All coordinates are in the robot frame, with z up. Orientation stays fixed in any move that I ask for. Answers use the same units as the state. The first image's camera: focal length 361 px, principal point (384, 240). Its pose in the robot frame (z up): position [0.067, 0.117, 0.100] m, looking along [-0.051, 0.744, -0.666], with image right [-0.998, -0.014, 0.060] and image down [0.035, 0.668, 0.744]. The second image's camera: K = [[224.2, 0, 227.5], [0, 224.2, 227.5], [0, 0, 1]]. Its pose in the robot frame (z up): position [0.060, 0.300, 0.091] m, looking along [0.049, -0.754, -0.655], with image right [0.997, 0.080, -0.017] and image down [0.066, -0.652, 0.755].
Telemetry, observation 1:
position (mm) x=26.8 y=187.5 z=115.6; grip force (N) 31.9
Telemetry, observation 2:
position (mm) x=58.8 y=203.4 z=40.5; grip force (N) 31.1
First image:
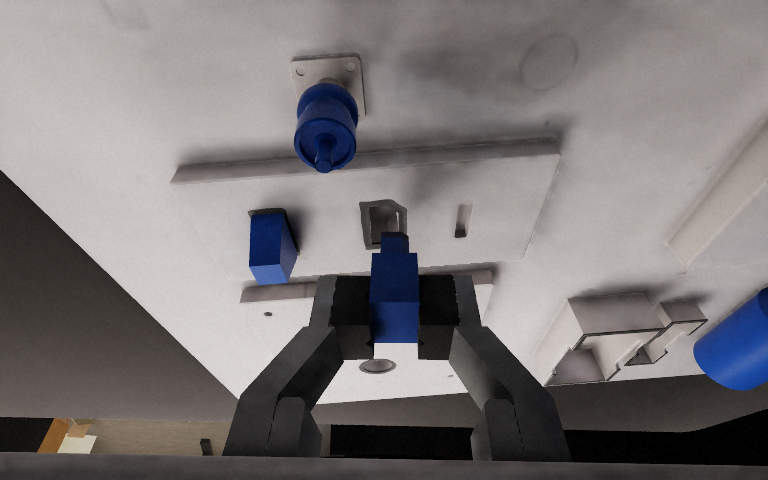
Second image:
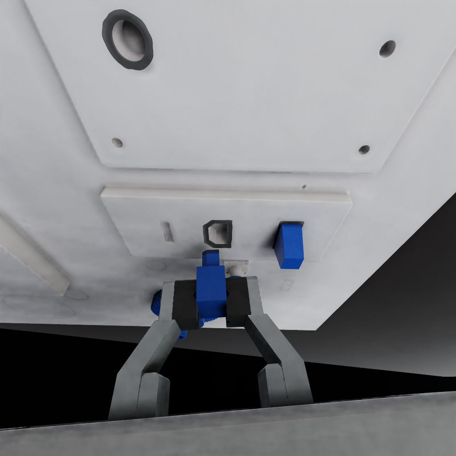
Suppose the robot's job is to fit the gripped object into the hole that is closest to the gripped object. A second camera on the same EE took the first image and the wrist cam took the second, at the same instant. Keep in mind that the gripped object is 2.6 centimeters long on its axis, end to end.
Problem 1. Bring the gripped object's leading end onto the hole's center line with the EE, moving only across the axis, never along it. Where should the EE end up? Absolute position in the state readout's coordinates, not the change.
x=61.4 y=206.5 z=40.5
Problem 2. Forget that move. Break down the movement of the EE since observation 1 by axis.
x=32.0 y=15.9 z=-75.1
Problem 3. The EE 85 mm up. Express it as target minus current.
x=0.0 y=0.0 z=85.0
